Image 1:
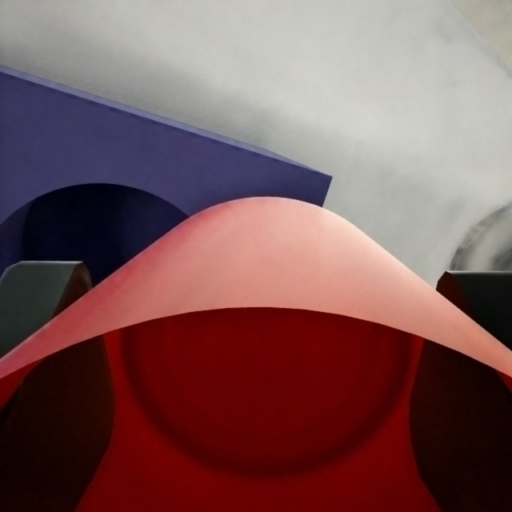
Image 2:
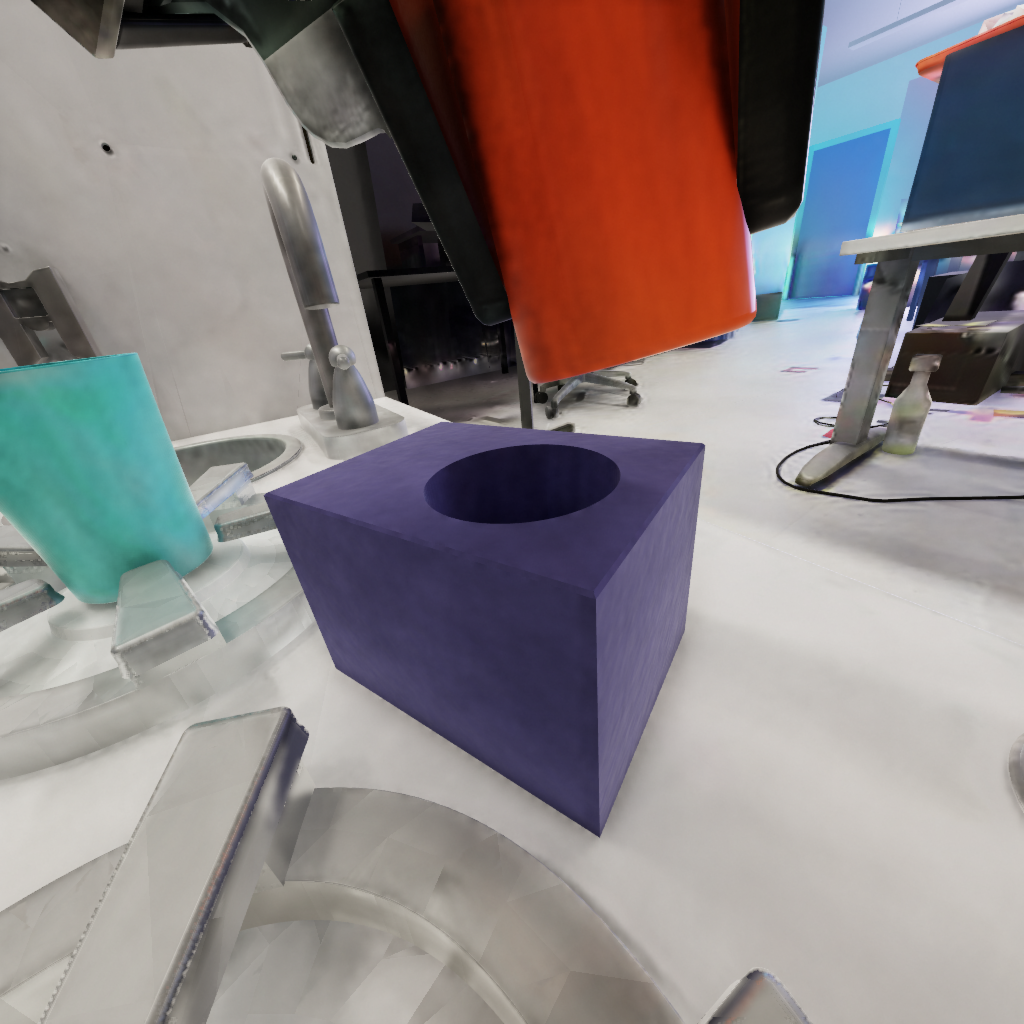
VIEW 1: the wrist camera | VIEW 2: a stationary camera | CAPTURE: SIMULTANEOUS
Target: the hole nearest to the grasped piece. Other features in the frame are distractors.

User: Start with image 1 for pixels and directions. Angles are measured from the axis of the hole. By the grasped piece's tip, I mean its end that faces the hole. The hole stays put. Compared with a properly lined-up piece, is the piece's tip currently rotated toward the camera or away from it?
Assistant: The tip is rotated 6.6° away from the camera.
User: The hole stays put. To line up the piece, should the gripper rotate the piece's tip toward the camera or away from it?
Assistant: Rotate the tip 6.6° toward the camera.
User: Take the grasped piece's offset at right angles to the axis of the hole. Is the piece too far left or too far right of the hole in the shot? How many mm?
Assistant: Right, 21 mm
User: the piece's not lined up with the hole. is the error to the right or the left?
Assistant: to the right
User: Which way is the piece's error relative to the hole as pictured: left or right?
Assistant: Right
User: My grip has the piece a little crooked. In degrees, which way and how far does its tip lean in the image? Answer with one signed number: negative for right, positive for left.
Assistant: -10.9°
